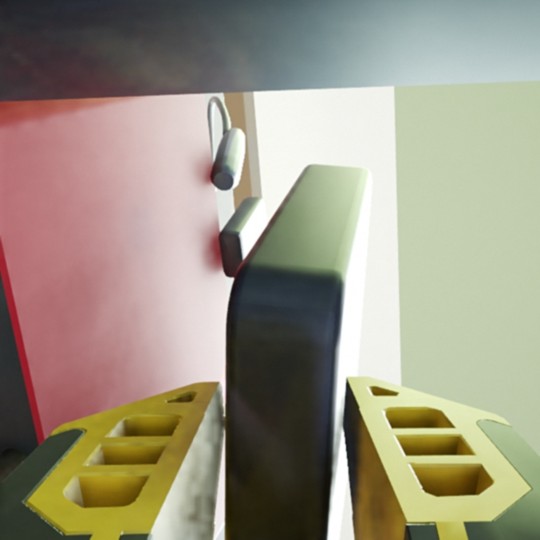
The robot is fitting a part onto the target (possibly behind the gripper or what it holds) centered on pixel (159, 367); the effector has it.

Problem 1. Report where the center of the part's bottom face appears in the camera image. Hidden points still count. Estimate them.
(271, 385)

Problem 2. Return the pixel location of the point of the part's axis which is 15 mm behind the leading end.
(326, 391)

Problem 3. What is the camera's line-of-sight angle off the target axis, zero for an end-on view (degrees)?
60°

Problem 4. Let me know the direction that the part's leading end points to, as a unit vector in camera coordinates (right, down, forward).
[-0.99, -0.09, 0.12]

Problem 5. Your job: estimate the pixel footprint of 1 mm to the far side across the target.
1.7

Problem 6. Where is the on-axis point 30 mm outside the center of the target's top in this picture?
(253, 377)

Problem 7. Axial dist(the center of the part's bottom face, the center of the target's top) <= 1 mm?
No

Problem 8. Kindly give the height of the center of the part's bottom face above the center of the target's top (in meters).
0.038 m

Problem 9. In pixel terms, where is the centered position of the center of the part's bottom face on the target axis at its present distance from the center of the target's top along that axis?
(279, 380)

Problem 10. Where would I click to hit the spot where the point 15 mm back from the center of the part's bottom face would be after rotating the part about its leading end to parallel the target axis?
(325, 390)

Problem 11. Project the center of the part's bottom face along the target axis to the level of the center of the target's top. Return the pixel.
(149, 371)

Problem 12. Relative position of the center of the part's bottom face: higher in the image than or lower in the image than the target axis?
Lower

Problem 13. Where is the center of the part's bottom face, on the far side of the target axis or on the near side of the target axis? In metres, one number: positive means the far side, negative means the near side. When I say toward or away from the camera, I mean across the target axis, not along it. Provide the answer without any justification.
-0.006

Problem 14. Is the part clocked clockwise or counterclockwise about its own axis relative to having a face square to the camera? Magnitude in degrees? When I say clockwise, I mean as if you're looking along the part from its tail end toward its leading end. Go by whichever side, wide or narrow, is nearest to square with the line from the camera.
Counterclockwise, 32°

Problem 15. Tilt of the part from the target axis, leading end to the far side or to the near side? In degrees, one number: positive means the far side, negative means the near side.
-12

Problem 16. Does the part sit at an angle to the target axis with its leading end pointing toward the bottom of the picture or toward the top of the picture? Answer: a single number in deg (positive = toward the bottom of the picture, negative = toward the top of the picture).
0

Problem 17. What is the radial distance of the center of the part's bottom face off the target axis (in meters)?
0.006 m
